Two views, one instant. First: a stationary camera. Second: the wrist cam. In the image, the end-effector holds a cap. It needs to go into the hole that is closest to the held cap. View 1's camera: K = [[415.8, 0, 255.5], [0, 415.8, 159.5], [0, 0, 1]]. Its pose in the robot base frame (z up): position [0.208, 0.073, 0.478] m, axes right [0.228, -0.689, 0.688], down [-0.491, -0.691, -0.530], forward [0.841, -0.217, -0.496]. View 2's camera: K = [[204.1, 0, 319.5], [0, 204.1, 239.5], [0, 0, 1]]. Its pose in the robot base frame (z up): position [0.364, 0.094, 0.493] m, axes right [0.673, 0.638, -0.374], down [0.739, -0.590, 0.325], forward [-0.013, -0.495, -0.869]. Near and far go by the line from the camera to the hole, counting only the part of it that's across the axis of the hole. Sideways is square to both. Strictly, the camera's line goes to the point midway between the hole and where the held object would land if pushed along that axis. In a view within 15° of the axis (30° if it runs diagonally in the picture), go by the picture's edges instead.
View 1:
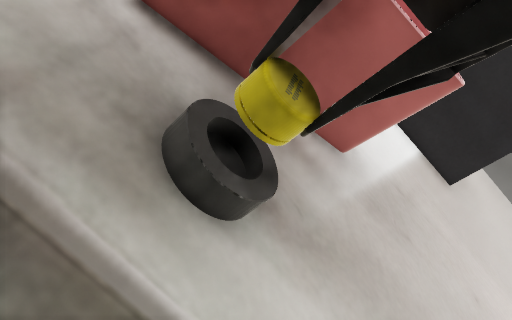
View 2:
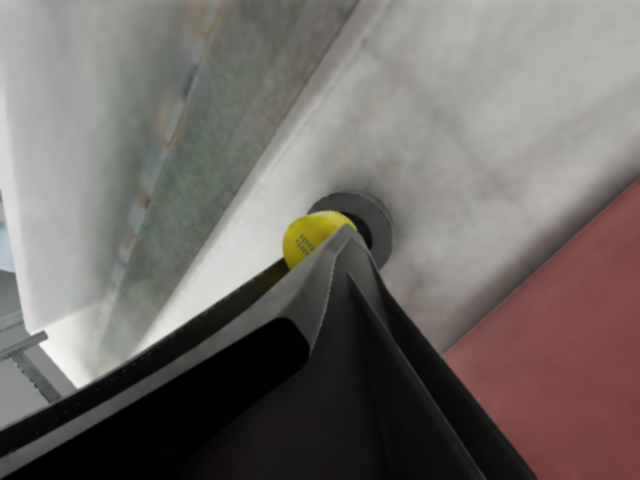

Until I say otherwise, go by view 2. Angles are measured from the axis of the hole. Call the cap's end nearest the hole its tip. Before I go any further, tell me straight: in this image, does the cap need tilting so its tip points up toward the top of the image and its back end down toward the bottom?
Yes
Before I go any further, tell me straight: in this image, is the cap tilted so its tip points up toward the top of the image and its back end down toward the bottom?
No
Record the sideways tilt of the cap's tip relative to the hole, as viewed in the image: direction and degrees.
Right, 4°
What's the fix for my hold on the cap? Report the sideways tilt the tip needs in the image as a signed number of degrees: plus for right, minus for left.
-4°
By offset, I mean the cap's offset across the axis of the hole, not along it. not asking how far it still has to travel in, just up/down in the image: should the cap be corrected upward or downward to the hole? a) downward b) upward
a
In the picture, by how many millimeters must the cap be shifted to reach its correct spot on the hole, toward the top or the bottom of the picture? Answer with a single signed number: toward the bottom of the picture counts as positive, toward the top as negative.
+7 mm
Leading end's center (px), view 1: [263, 114]
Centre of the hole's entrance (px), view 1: [236, 147]
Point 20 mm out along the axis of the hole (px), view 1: [266, 122]
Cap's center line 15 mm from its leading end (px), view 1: [287, 93]
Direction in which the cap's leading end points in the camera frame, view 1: [-0.64, 0.48, 0.60]
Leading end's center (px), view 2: [329, 242]
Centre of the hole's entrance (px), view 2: [343, 239]
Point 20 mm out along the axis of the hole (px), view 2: [333, 252]
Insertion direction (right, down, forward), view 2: [0.37, -0.33, 0.87]
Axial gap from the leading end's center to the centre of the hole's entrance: 25 mm
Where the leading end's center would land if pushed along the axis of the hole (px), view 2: [343, 228]
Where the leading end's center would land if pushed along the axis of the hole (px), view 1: [225, 145]
